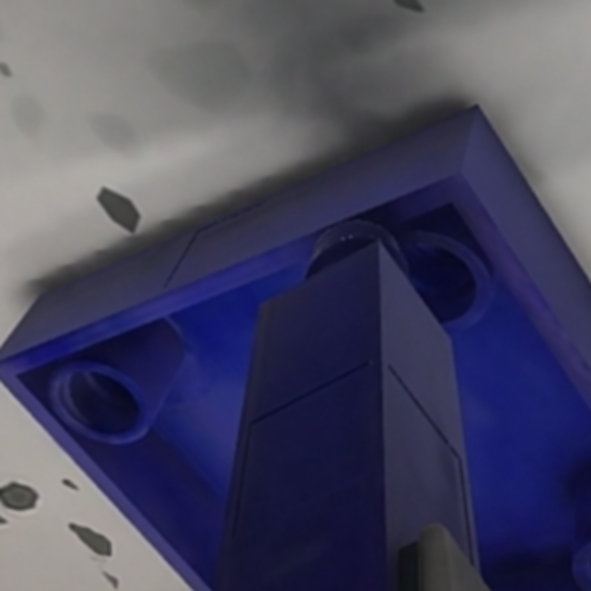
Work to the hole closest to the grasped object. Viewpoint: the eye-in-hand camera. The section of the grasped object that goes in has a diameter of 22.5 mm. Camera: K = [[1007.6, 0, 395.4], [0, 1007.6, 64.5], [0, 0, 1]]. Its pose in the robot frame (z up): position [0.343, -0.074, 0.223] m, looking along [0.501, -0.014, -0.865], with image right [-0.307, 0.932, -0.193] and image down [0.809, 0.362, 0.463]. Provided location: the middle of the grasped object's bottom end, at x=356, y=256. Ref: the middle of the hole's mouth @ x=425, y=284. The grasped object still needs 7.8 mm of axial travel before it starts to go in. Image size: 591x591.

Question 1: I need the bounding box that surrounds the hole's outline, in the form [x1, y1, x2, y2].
[376, 243, 476, 323]

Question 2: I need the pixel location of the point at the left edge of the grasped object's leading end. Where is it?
x=314, y=247

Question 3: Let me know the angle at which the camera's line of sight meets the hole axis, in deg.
41 degrees

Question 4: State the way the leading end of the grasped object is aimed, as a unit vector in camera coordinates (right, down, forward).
[-0.03, -0.38, 0.93]

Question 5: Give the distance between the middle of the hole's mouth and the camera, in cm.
25.5 cm

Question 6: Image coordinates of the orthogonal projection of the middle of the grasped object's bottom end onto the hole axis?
x=420, y=305

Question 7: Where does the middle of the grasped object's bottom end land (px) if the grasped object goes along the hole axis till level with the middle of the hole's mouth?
x=363, y=236

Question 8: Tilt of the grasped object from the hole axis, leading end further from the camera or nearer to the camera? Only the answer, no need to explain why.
further

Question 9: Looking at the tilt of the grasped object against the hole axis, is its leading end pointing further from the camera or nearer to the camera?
further

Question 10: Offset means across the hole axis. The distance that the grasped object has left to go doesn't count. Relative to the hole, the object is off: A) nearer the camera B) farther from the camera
A

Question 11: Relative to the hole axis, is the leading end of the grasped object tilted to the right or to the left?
left

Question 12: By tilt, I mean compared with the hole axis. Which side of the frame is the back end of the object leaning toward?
Right

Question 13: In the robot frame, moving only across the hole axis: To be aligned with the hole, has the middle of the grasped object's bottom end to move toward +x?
yes

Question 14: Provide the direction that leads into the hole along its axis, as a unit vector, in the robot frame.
[0.00, 0.00, -1.00]

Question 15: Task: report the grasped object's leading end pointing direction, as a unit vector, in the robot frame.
[0.17, -0.18, -0.97]

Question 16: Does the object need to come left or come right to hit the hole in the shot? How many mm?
Right, 18 mm

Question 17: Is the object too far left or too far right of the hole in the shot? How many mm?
Left, 18 mm

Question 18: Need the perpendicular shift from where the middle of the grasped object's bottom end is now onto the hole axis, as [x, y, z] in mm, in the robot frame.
[7.0, 18.7, 0.0]
